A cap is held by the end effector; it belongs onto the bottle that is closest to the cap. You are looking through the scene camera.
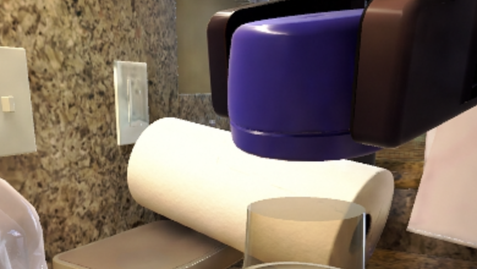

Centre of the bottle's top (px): (303, 207)
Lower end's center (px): (309, 138)
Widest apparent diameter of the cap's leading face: 164 px
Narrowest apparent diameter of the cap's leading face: 43 px
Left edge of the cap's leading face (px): (232, 139)
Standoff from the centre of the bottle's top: 14 mm
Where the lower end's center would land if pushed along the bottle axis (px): (306, 210)
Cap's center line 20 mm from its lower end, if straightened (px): (313, 28)
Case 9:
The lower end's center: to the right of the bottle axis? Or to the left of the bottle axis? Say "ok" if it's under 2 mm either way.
ok
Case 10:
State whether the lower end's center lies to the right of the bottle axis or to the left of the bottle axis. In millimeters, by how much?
0 mm
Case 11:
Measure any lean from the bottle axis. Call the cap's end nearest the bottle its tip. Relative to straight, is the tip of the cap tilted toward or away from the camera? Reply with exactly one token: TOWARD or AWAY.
AWAY
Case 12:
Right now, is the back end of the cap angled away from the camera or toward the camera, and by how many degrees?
Toward the camera, 11.4 degrees
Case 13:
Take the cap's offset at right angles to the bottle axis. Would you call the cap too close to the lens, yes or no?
Yes
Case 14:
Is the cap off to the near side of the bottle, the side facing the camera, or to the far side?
near
